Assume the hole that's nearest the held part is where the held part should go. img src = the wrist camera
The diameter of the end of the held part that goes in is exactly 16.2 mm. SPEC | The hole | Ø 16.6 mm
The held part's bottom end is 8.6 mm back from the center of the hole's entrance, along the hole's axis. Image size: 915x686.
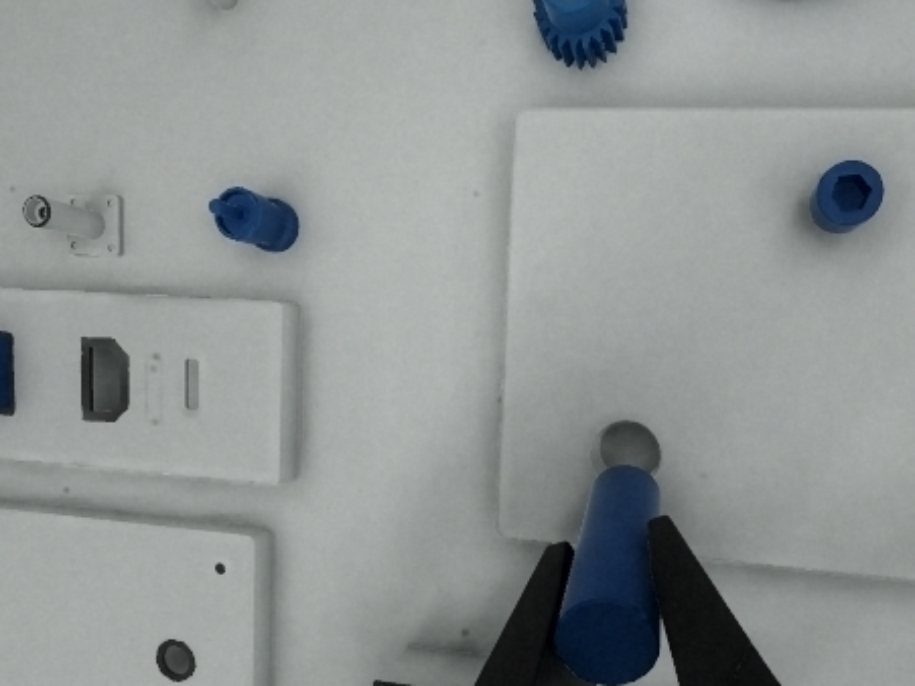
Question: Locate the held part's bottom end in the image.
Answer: (625, 496)
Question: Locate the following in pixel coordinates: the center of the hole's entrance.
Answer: (625, 455)
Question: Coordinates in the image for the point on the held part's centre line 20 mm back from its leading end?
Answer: (619, 541)
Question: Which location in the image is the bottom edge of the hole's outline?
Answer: (625, 489)
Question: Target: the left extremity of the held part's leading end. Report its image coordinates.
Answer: (590, 496)
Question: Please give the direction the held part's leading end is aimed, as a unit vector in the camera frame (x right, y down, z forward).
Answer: [0.10, -0.31, 0.94]
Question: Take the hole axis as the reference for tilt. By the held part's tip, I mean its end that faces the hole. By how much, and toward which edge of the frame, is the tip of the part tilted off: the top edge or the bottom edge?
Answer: 14° toward the top edge
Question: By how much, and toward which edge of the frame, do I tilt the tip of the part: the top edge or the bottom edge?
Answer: 14° toward the bottom edge
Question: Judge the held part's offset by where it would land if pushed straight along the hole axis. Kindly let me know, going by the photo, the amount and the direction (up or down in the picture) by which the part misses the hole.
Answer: Down, 8.3 mm
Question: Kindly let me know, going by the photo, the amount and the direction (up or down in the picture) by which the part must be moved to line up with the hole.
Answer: Up, 8.3 mm
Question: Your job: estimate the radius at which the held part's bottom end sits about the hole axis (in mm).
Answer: 8.3
